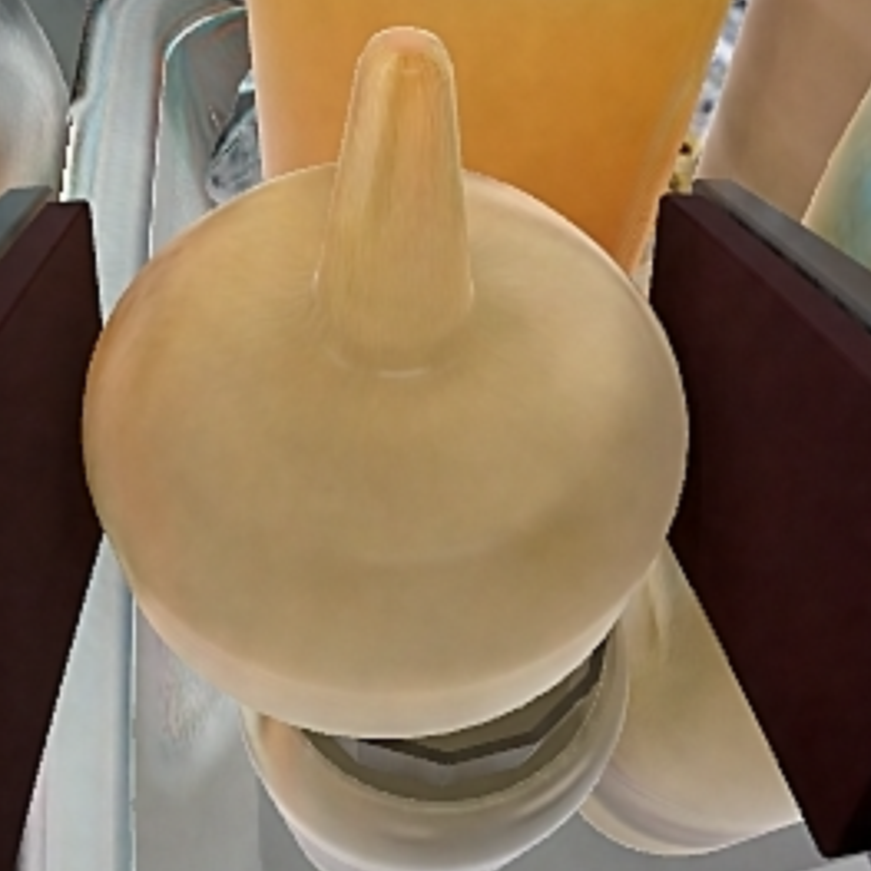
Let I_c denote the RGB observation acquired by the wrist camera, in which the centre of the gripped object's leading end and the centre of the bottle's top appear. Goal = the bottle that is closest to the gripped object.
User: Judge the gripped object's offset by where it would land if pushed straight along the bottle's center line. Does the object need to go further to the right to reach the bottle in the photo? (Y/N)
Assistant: Y
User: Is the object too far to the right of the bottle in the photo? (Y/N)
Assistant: N
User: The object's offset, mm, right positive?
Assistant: -7.2 mm
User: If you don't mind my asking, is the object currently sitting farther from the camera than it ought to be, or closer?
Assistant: closer
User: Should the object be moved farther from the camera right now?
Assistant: Yes
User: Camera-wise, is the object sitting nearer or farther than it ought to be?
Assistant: nearer
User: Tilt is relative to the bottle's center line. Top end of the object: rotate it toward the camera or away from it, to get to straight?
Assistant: Toward
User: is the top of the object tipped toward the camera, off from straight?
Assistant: no
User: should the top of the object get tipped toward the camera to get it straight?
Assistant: yes
